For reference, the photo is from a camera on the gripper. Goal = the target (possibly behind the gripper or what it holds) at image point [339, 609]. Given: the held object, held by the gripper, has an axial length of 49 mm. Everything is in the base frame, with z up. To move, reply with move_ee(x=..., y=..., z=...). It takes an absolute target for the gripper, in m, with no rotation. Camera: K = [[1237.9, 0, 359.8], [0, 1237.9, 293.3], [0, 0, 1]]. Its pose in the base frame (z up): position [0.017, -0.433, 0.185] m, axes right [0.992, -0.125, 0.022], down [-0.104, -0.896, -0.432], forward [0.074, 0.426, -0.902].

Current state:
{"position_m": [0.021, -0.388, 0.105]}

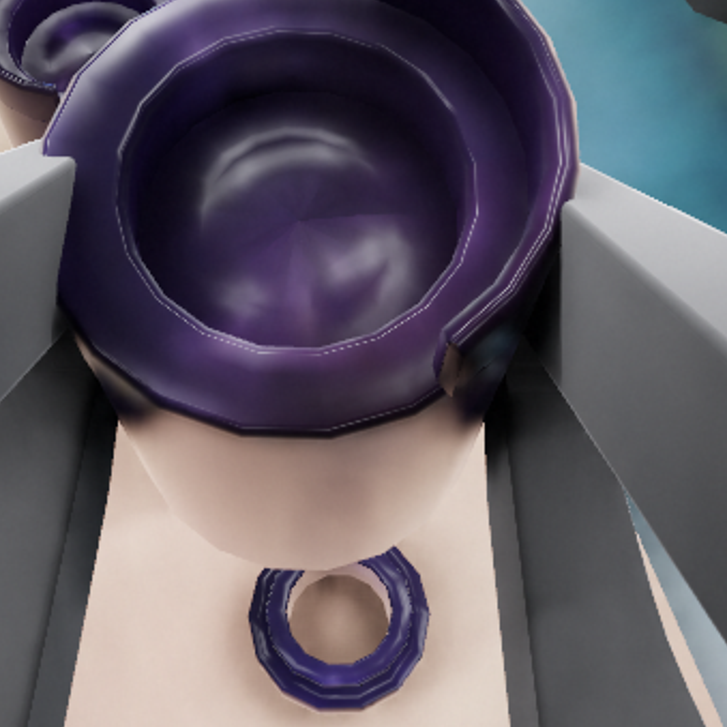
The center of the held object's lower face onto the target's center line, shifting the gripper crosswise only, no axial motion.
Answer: move_ee(x=0.024, y=-0.394, z=0.105)
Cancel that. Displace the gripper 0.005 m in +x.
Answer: move_ee(x=0.026, y=-0.388, z=0.105)
